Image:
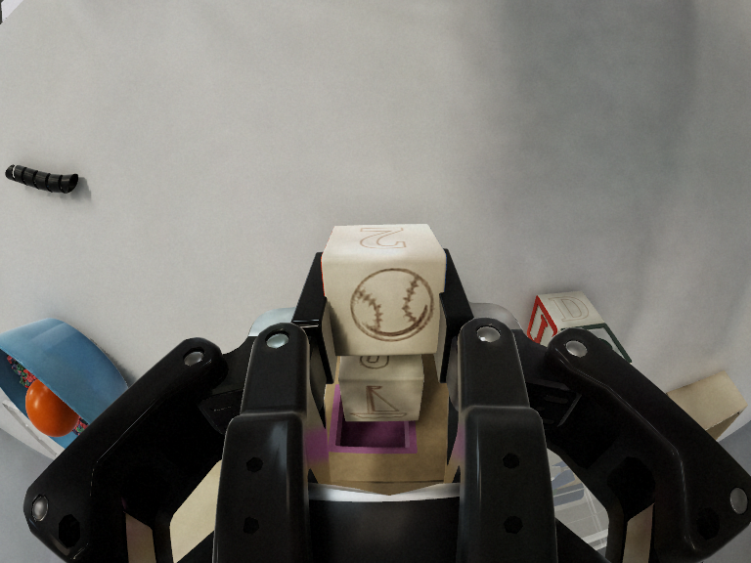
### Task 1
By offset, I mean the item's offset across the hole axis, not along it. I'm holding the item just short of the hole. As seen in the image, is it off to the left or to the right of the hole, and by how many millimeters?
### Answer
To the right, 3.1 mm
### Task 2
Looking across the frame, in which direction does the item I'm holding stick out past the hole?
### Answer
To the right.
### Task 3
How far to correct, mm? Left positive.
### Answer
3.1 mm
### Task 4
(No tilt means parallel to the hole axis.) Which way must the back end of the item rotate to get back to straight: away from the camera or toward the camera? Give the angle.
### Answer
Toward the camera, 8.9°
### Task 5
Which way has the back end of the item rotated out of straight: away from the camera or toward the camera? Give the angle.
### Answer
Away from the camera, 8.9°
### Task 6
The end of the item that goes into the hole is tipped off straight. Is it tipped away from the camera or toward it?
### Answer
toward
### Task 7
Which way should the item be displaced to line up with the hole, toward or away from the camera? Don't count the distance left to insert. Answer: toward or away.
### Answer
away
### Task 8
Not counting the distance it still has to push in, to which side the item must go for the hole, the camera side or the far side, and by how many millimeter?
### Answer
To the far side, 3.4 mm.
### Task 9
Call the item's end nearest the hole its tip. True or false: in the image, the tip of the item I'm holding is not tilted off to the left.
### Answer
True
